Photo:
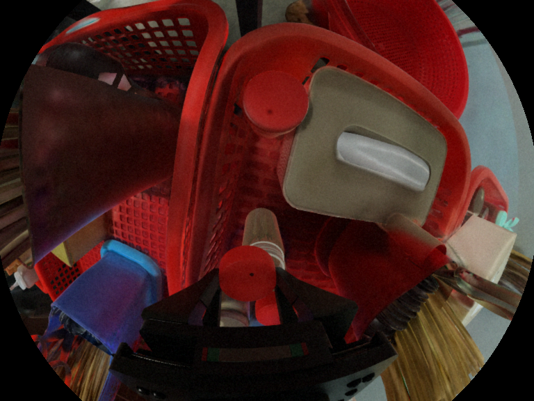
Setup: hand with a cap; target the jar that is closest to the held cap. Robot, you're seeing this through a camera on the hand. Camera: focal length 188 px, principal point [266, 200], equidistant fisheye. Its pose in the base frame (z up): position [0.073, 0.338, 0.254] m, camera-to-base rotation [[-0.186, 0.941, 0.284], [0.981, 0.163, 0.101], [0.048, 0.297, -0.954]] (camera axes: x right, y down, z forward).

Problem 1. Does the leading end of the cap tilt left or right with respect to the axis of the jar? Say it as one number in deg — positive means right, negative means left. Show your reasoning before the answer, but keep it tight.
Leading end at [247, 268]
10 mm back along its center line: [247, 276]
If it were straight, that would be at [246, 277]
The difference has a component of 1.0 px right
At about 1.38 px/mm, that's 1.0 / 1.38 = 0.7 mm
Its tail end leans asin(0.7 / 10) = 4° that way, so its leading end points left
=> -4
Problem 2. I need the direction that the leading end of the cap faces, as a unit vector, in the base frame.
[0.02, -0.07, -1.00]
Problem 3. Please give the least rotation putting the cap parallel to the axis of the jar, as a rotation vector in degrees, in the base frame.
[4, 1, 0]
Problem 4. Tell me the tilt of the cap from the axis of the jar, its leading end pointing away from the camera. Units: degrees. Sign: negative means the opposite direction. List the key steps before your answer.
If it were straight, the cap would be seen about 38° from end-on
It's seen about 37° from end-on
Its tail end leans 38 - 37 = 1° toward the camera, so its leading end points away from the camera
=> +1
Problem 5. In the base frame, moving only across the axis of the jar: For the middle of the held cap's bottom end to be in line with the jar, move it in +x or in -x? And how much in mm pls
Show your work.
Move right ≈ 13.0 mm, along [-0.15, 0.99, 0.00]
Move away from the camera ≈ 5.0 mm, along [0.99, 0.15, 0.00]
x: 13.0 × -0.15 + 5.0 × 0.99 = 3.0 mm
=> +x, 3.0 mm
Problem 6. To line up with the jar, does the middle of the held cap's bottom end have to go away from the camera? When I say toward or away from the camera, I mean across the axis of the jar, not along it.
yes
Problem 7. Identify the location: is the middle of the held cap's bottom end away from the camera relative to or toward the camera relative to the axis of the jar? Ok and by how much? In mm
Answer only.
toward, 5.0 mm
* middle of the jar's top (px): [263, 270]
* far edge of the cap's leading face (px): [247, 288]
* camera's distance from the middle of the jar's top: 15.4 cm
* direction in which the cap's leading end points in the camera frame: [-0.12, -0.29, 0.95]
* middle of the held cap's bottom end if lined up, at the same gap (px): [263, 273]
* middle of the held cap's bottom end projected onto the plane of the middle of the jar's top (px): [247, 265]
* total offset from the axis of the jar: 14.0 mm
